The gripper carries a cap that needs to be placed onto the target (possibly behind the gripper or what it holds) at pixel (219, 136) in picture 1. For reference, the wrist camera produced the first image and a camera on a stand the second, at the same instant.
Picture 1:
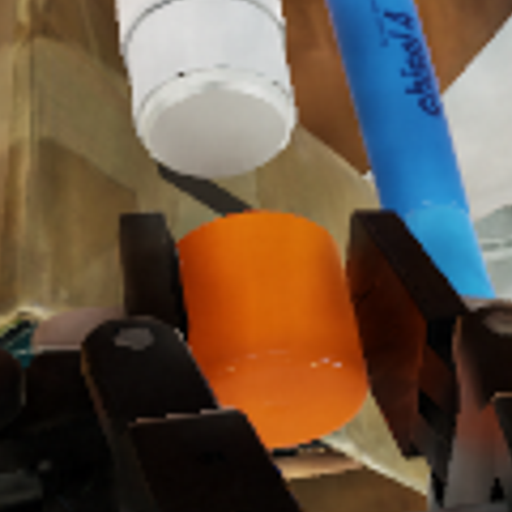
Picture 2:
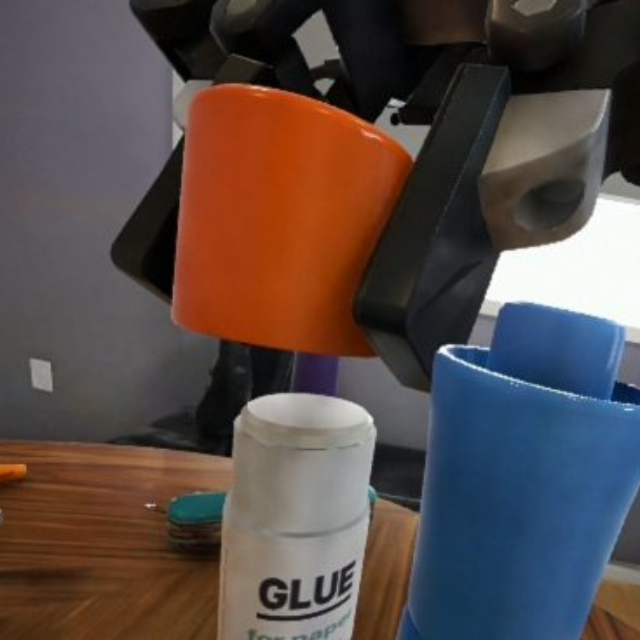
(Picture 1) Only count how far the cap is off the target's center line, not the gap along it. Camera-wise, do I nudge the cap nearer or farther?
nearer
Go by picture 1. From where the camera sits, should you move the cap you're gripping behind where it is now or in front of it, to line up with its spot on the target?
In front
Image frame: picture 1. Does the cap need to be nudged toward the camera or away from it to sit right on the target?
Toward it
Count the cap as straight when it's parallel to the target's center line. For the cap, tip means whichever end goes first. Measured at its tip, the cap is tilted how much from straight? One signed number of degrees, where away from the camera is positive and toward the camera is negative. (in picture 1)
+4°
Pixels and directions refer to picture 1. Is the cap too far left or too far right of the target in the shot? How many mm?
Right, 2 mm
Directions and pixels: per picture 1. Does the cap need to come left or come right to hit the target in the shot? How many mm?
Left, 2 mm
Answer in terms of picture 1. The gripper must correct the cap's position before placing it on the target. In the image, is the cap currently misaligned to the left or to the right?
To the right
